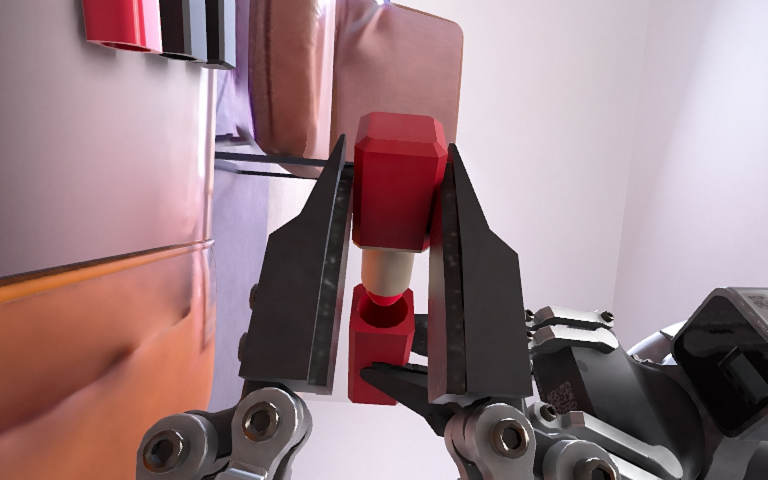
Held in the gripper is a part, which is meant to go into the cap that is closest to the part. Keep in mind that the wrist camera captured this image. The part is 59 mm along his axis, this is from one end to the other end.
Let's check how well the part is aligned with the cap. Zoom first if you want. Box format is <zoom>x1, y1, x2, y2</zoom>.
<zoom>310, 140, 500, 330</zoom>
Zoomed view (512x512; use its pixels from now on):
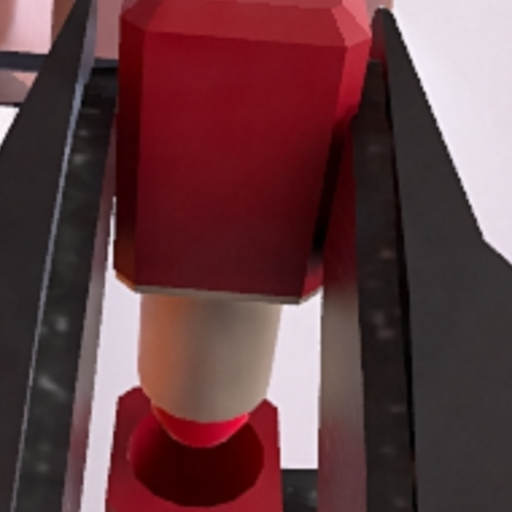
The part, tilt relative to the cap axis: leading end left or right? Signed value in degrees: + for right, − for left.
0
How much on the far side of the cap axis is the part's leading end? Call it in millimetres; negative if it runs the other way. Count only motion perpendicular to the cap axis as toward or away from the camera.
1.9
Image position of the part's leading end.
(198,427)
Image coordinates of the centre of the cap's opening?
(196,451)
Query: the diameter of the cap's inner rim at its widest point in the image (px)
136 px
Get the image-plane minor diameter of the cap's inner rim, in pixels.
105 px
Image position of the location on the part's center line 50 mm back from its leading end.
(238,59)
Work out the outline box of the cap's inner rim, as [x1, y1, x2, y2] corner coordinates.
[127, 401, 263, 507]
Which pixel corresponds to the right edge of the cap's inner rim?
(264,459)
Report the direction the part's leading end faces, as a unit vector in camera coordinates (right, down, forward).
[-0.07, 0.77, 0.63]
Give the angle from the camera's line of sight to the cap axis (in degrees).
40 degrees
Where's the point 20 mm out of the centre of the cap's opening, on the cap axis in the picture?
(208,332)
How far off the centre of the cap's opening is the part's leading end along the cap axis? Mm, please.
2.4 mm
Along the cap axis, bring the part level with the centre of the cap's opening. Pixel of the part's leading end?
(196,440)
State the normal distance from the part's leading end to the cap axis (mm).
1.9 mm
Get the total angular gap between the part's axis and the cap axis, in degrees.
1 degree
